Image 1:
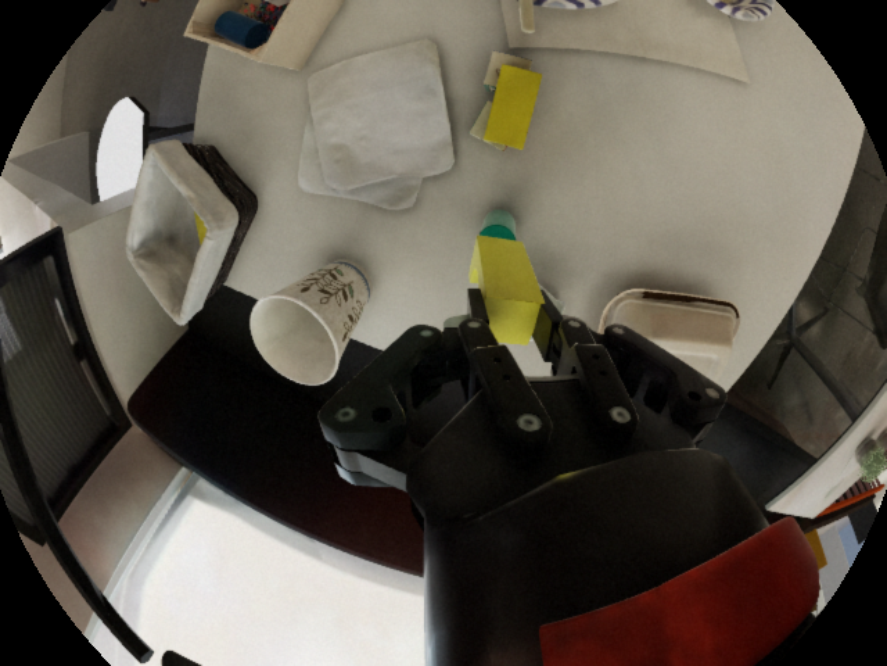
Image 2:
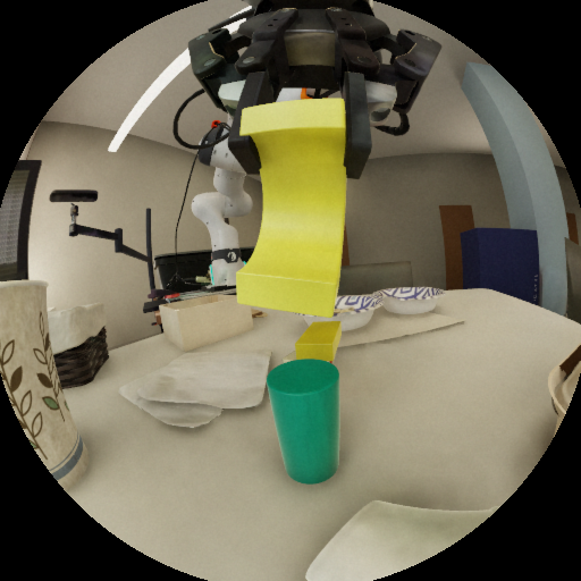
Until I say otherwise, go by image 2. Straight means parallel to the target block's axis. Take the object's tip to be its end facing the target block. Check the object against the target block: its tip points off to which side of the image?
Left

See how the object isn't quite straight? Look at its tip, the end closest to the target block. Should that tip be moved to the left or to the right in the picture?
Right

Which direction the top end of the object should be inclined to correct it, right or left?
It should be inclined to the left.

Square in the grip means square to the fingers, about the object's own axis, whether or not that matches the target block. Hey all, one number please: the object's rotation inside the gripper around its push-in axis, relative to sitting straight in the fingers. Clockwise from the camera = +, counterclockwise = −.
7.4°

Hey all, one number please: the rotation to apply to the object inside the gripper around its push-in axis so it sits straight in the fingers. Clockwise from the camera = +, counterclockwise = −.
-7.4°

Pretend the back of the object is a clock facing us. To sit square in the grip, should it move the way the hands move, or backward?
It should move backward, 7.4°.

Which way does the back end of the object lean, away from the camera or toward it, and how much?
Toward the camera, 12.8 degrees.

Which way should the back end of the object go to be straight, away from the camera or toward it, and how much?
Away from the camera, 12.8 degrees.

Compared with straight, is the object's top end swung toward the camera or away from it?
The top end is swung toward the camera.
